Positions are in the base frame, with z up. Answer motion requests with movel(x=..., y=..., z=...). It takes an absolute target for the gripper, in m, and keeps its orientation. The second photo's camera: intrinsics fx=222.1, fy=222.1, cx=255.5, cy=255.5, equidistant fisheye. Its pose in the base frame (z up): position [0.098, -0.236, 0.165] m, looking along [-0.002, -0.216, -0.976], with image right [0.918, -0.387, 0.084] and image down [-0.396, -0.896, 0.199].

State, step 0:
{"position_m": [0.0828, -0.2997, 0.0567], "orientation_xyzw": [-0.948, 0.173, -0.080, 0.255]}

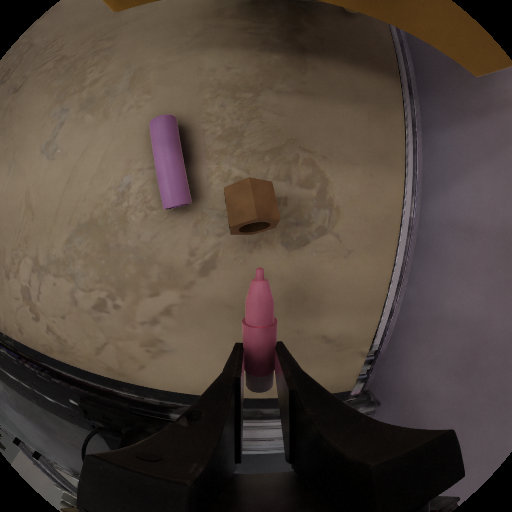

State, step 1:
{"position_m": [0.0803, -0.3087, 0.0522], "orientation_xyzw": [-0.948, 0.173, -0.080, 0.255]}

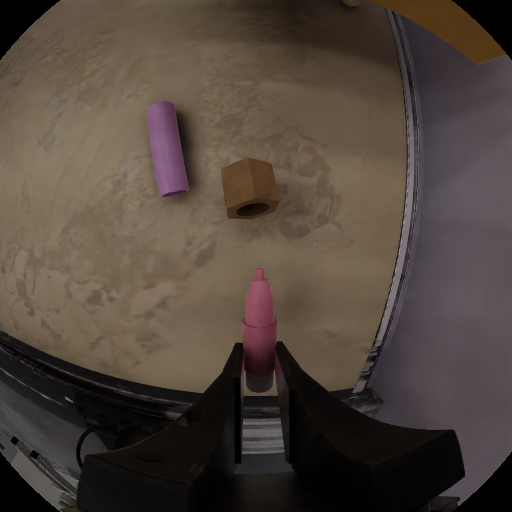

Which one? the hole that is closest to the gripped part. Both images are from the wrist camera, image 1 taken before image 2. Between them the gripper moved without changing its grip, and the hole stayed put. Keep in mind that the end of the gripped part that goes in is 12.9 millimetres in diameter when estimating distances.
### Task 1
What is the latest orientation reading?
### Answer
[-0.948, 0.173, -0.080, 0.255]

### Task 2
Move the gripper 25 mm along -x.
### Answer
movel(x=0.0553, y=-0.3087, z=0.0522)
